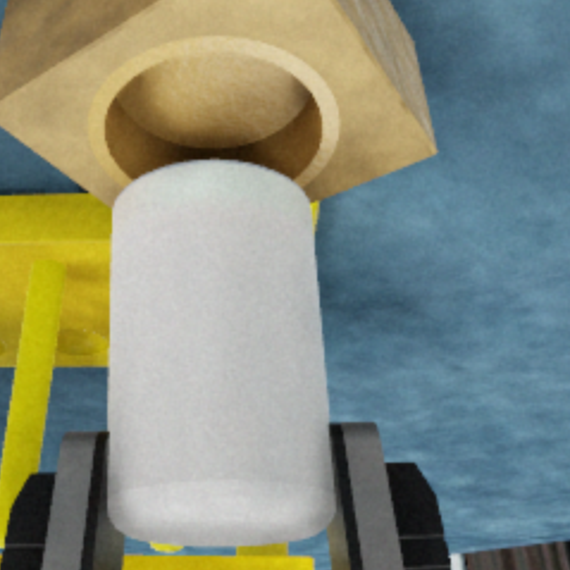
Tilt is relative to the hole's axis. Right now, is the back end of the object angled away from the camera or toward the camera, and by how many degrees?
Away from the camera, 5 degrees
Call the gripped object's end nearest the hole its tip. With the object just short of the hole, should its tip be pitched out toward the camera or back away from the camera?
Back away from the camera
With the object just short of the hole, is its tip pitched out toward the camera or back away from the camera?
Out toward the camera
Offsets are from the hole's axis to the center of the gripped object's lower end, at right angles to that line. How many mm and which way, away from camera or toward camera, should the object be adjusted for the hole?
15.0 mm toward the camera.
